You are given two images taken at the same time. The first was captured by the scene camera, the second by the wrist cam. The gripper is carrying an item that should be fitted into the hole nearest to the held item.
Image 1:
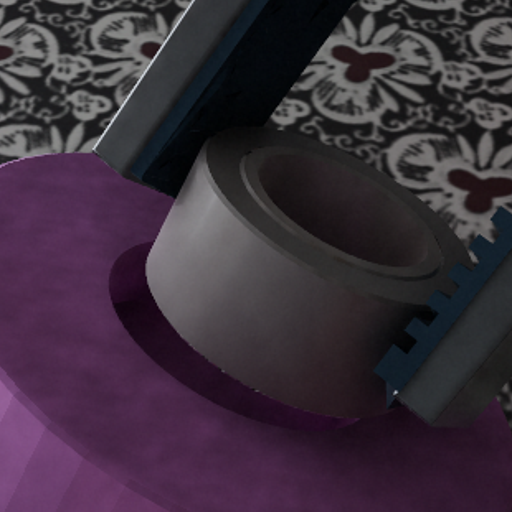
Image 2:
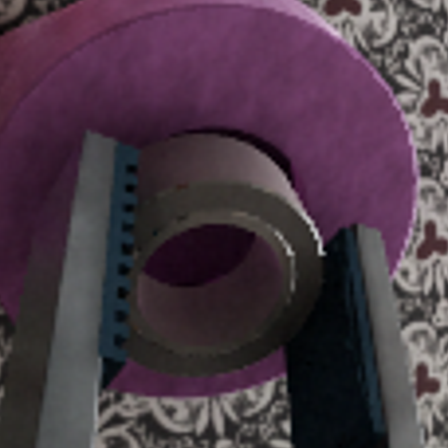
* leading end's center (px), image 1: (279, 320)
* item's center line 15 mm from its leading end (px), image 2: (206, 275)
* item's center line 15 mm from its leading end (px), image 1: (330, 232)
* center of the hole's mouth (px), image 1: (244, 329)
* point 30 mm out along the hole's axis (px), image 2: (238, 314)

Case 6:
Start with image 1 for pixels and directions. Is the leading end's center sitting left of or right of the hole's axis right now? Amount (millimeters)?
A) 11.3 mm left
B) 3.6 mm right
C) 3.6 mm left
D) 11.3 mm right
B

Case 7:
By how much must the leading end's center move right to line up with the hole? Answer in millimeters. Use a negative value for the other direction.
-3.6
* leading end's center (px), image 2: (192, 231)
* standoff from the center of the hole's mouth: 4.6 mm

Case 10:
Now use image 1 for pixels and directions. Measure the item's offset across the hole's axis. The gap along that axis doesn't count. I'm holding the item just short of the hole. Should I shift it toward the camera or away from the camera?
I should shift it away from the camera.

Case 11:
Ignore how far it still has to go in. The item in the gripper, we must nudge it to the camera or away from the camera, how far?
Away from the camera, 1.2 mm.
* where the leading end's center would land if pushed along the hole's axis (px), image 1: (264, 346)
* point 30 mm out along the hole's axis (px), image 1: (345, 150)
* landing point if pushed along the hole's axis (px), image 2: (188, 219)

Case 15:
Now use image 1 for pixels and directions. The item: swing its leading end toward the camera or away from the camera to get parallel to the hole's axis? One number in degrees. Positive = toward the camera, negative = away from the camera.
0
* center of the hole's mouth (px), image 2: (206, 225)
